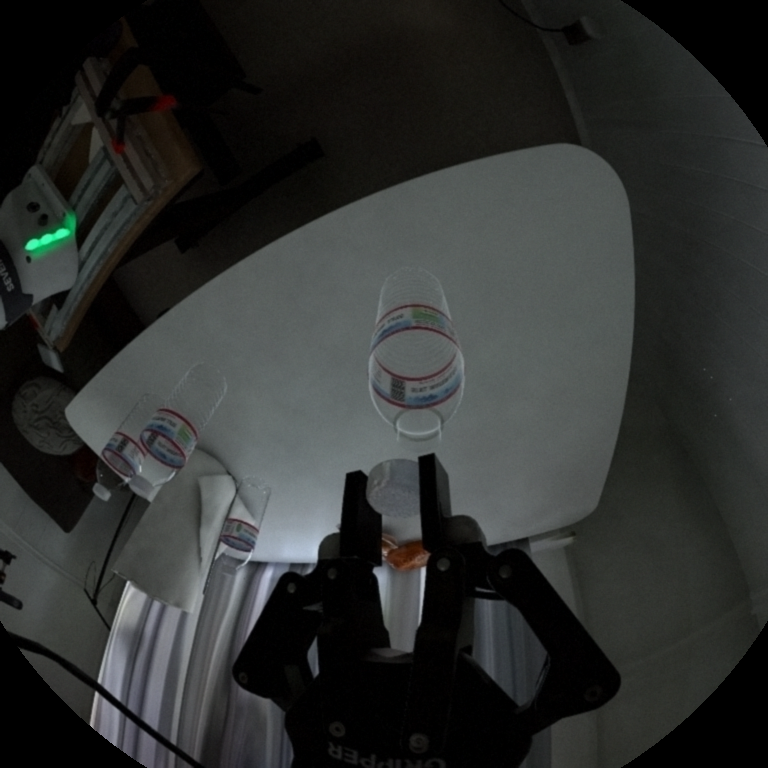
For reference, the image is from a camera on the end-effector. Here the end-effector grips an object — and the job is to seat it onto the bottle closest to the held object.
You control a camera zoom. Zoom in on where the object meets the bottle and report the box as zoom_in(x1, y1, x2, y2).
zoom_in(320, 350, 470, 500)
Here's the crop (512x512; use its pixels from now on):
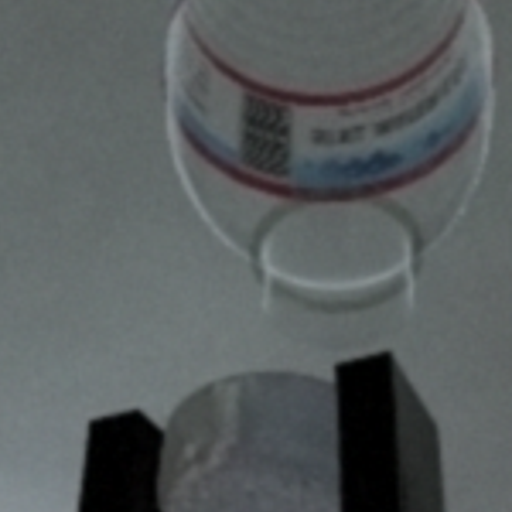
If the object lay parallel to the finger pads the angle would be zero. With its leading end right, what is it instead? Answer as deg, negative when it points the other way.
0
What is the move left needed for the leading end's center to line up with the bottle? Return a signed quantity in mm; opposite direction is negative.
-8.8
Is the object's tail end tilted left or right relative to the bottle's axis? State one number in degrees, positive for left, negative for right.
2
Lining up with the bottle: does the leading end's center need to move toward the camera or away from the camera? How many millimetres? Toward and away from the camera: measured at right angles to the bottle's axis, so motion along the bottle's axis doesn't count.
Away, 6.6 mm
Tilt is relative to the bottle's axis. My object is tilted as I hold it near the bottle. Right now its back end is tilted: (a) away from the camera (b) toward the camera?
b
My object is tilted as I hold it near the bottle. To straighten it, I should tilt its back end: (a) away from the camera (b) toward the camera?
a
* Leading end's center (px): (275, 444)
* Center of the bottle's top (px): (339, 304)
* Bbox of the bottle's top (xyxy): [264, 253, 412, 351]
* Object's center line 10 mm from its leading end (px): (271, 507)
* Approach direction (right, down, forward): [0.05, -0.62, 0.78]
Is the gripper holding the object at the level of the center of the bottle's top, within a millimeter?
No
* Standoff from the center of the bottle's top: 29.6 mm
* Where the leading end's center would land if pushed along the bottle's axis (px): (279, 276)
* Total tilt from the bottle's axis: 6°
